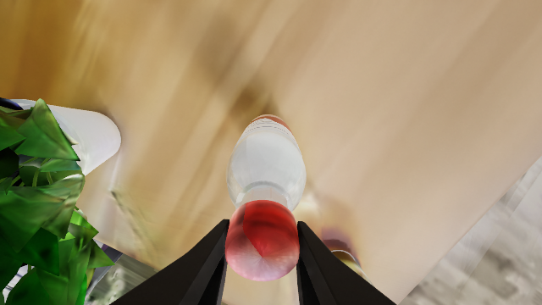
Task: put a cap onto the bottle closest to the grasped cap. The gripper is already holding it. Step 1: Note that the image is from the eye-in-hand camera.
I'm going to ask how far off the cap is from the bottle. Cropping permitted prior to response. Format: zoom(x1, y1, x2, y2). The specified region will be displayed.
zoom(220, 150, 330, 260)
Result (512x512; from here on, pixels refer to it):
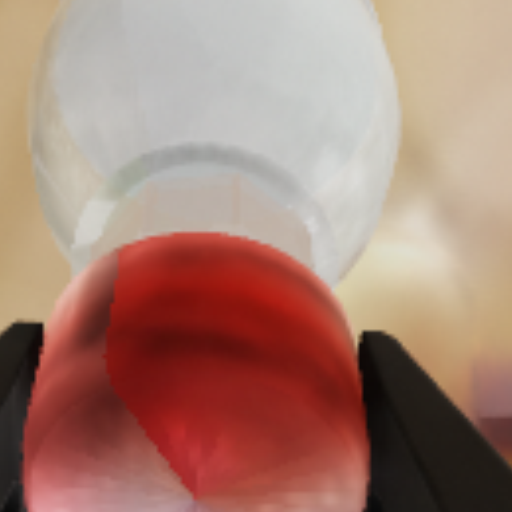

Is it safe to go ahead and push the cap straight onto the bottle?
No. Tilt the cap's back end 10° towards the camera, pivoting on its leading end. Then guide it straight on.

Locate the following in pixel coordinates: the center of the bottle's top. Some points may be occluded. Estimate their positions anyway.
(200, 336)

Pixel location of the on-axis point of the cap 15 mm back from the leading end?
(197, 479)

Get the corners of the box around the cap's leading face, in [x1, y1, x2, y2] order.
[44, 231, 357, 477]

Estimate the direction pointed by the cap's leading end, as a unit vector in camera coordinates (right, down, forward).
[-0.01, -0.42, 0.91]

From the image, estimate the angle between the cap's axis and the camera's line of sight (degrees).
42°

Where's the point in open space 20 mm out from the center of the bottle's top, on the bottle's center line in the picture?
(194, 456)

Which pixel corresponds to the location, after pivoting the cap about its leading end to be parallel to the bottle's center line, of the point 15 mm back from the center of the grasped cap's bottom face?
(196, 456)

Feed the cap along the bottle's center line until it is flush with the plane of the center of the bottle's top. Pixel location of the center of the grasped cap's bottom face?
(202, 334)

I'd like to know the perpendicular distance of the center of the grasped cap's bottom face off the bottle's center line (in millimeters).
0.3 mm
